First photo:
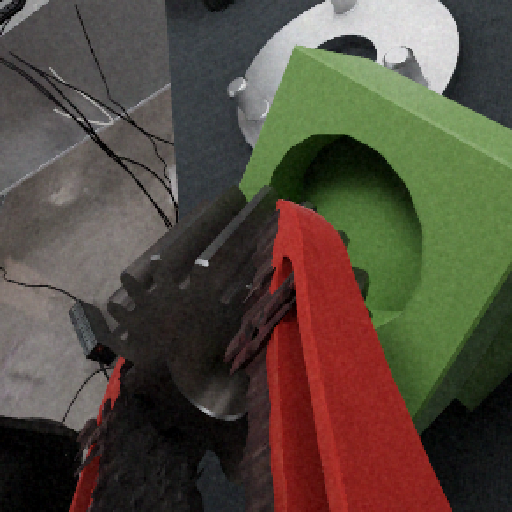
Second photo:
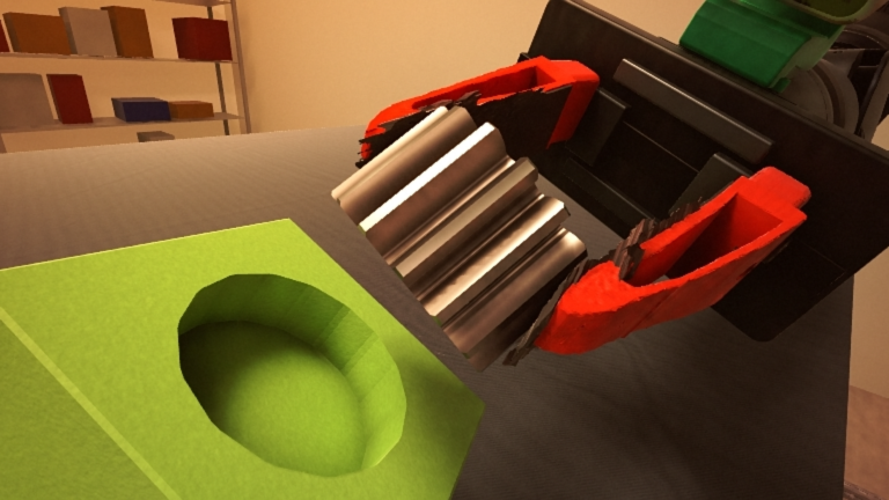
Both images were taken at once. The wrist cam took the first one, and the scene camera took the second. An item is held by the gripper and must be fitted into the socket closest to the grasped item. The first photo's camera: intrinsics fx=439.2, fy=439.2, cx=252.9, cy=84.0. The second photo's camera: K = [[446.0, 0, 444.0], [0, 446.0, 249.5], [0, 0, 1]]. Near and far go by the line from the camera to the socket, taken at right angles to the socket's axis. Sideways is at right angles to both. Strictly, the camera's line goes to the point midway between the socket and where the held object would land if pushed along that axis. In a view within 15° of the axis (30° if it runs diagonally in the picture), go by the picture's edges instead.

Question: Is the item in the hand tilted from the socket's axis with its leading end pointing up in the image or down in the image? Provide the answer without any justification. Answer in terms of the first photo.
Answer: Up

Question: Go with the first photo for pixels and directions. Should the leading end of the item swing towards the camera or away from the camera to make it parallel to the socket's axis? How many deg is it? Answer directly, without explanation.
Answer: Towards, 11°

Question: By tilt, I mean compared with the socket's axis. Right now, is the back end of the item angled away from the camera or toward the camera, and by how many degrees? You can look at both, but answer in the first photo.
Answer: Toward the camera, 11 degrees
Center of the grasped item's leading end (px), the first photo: (270, 276)
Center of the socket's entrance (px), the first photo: (332, 227)
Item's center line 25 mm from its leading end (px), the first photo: (209, 373)
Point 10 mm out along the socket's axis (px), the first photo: (306, 234)
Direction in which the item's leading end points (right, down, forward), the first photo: [0.43, -0.24, 0.87]
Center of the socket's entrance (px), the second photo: (308, 359)
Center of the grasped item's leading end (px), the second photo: (404, 283)
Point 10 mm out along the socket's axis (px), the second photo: (335, 324)
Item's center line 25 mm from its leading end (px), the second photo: (505, 200)
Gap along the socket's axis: 23.9 mm
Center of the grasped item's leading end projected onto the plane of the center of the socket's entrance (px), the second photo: (335, 365)
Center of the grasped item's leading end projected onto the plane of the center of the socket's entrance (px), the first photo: (337, 253)

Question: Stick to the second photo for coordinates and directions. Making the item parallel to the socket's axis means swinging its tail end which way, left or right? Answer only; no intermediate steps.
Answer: Left

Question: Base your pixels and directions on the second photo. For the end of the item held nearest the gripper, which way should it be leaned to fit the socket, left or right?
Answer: left
